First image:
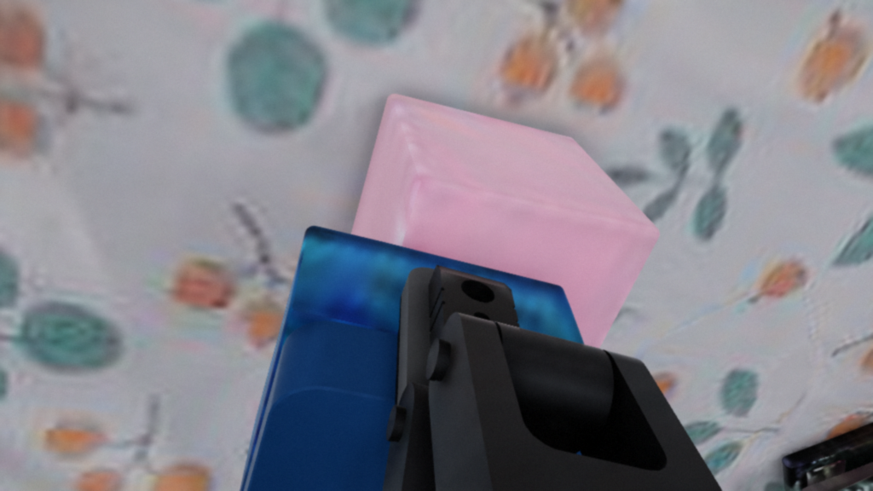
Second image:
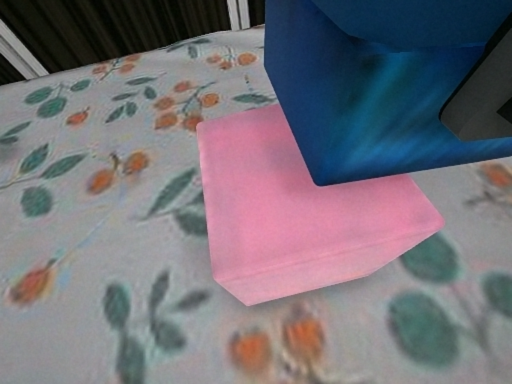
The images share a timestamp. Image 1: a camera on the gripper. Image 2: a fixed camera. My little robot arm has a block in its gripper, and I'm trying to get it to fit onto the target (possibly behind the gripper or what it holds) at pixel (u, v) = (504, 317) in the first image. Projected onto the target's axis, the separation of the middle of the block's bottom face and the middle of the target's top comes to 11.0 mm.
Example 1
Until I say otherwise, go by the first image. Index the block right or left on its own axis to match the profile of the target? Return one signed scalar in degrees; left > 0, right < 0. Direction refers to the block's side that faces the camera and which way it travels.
1
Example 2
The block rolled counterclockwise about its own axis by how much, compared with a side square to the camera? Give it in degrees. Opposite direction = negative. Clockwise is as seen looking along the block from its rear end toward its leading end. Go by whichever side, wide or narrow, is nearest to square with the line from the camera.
-18
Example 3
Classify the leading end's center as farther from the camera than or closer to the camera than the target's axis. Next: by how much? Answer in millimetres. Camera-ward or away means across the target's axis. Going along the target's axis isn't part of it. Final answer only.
8.2 mm closer
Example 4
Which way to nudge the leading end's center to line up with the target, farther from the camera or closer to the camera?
Farther
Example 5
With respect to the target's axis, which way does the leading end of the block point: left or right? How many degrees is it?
6° right
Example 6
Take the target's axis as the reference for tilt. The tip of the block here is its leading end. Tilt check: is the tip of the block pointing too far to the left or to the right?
right
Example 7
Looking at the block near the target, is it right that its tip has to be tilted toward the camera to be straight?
Yes
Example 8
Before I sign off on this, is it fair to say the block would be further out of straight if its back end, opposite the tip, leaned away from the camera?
No
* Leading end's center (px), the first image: (402, 354)
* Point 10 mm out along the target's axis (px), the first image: (514, 340)
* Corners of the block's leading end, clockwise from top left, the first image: (307, 219), (564, 283), (473, 457), (255, 419)
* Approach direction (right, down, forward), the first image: [-0.18, -0.52, 0.84]
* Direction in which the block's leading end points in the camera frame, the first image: [-0.07, -0.52, 0.85]
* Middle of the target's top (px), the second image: (295, 160)
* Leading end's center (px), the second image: (369, 104)
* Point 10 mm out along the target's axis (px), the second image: (296, 140)
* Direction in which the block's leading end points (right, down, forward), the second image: [-0.01, 0.57, 0.82]
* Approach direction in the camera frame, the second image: [0.09, 0.53, 0.84]
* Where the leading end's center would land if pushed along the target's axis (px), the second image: (359, 128)
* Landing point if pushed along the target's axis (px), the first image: (396, 328)
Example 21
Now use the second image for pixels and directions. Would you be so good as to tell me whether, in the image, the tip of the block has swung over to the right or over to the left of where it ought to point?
It has swung 5° over to the left.
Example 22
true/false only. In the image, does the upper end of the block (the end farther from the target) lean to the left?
false
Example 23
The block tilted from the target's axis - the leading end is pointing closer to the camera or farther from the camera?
Closer
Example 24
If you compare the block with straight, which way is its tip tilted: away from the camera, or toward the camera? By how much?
Toward the camera, 4 degrees
